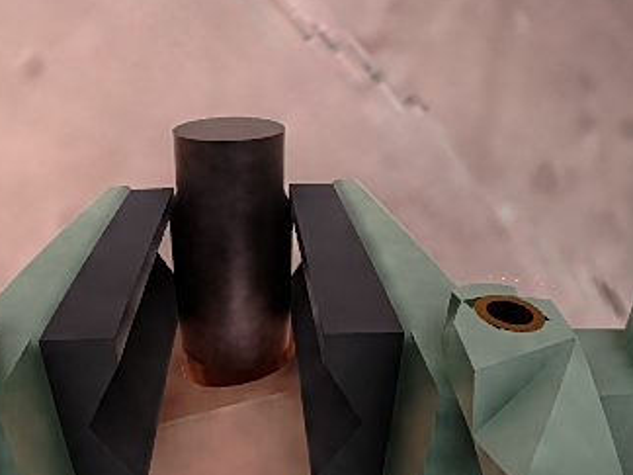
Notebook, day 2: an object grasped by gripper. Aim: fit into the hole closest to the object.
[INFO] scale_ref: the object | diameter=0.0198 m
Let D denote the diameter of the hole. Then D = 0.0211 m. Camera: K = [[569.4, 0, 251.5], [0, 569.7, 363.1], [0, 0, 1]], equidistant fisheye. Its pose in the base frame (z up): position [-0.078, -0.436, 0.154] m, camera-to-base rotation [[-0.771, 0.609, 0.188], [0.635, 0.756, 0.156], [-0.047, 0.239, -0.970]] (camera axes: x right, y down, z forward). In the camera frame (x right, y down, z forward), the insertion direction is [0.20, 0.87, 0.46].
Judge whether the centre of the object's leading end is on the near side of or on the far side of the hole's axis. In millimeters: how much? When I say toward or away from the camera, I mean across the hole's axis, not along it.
Far side, 0.6 mm
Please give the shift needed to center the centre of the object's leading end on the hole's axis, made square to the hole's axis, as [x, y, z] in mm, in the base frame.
[0.1, 0.1, 0.6]
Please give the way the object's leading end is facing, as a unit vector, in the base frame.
[0.60, 0.71, -0.38]
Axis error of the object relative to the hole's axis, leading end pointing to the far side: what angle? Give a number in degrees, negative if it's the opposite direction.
9.9
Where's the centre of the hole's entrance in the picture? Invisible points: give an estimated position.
(238, 356)
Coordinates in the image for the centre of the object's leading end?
(234, 337)
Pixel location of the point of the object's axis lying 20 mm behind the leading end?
(231, 235)
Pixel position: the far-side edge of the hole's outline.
(232, 333)
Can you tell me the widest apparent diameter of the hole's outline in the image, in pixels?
116 px
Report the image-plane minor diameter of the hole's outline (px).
52 px
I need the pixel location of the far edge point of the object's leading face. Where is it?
(229, 309)
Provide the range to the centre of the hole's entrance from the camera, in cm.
10.4 cm
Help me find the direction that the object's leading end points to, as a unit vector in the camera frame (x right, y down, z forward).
[0.01, 0.81, 0.59]
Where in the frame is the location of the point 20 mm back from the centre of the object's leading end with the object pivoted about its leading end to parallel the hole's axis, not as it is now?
(209, 232)
